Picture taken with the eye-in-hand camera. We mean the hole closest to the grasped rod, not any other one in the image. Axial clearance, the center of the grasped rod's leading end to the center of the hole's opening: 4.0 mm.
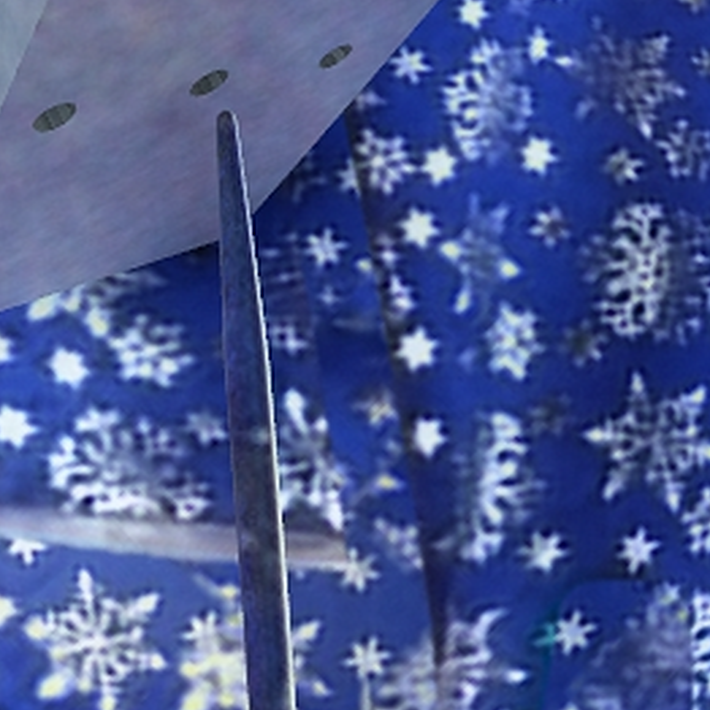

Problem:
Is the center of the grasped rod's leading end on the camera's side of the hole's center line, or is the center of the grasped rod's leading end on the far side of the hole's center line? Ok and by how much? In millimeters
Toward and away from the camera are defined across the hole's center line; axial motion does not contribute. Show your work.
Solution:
Leading end at [225, 109], hole at [209, 83]
Gap along the axis ≈ 4.0 mm
Pushed straight in, it lands at [209, 82]
Its miss has a component of 0.7 px towards the camera
Scale that way ≈ 3.34 px/mm
Offset = 0.7 / 3.34 = 0.2 mm
=> 0.2 mm to the camera's side

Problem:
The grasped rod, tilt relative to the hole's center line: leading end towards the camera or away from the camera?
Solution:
away

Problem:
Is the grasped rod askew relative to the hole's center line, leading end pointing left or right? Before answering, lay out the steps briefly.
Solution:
Leading end at [225, 109]
50 mm back along its center line: [260, 547]
If it were straight, that would be at [446, 490]
The difference has a component of 183.1 px left
At about 9.67 px/mm, that's 183.1 / 9.67 = 18.9 mm
Its back end leans asin(18.9 / 50) = 22° that way, so its leading end points right
=> right
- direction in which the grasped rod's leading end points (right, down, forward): [-0.05, -0.91, 0.41]
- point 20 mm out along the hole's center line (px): [293, 224]
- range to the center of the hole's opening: 12.1 cm
